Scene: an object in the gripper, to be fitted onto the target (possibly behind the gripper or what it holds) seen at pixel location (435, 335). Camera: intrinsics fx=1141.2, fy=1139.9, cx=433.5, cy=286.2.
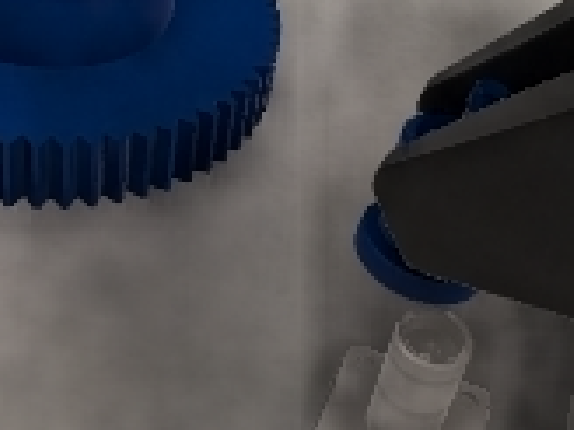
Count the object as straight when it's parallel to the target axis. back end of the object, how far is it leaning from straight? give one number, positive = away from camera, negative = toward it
+7°
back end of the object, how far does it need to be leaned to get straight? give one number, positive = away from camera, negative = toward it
-7°
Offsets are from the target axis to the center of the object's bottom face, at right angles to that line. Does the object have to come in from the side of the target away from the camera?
Yes
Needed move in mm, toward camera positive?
6 mm
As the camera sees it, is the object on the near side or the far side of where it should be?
the far side
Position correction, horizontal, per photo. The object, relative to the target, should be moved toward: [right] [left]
Right
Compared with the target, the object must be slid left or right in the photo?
Right
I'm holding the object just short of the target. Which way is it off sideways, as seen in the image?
Left.
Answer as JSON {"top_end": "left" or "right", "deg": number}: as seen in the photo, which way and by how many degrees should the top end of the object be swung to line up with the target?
{"top_end": "left", "deg": 4}
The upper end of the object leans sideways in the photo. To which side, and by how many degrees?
Right, 4°
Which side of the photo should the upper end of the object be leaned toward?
The left.
